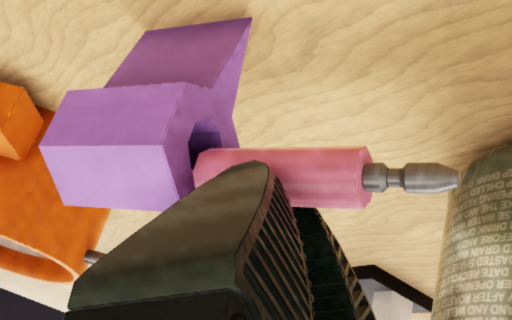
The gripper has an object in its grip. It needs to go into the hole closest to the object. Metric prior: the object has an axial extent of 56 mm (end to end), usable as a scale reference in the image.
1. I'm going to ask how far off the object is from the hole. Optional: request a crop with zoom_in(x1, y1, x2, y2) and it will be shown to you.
zoom_in(140, 40, 400, 300)
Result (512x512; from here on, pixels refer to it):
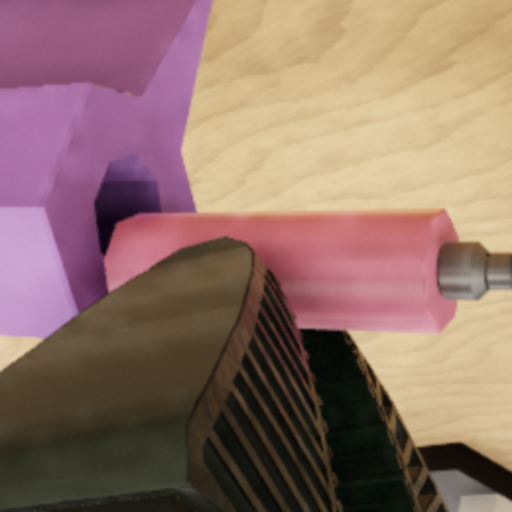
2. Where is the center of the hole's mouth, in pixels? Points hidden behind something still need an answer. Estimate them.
(130, 214)
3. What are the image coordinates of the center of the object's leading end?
(133, 267)
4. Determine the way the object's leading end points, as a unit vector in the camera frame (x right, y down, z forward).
[-0.88, 0.00, 0.48]
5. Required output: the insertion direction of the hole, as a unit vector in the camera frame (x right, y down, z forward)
[-0.88, -0.01, 0.48]
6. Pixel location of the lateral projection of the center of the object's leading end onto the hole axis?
(142, 214)
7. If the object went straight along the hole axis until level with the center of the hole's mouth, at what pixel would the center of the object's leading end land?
(121, 266)
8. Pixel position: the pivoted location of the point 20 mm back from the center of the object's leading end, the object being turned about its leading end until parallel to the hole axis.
(285, 270)
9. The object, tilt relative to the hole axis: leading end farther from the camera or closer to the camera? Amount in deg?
0°
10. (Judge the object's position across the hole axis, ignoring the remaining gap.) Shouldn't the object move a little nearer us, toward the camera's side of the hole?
No
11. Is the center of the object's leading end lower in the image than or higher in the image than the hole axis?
Lower
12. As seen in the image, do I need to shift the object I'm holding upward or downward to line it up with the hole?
upward
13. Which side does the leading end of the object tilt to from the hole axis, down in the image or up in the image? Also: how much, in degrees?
1° down
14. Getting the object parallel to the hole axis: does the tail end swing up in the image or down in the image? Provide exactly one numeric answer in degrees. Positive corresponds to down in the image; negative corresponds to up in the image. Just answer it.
+1
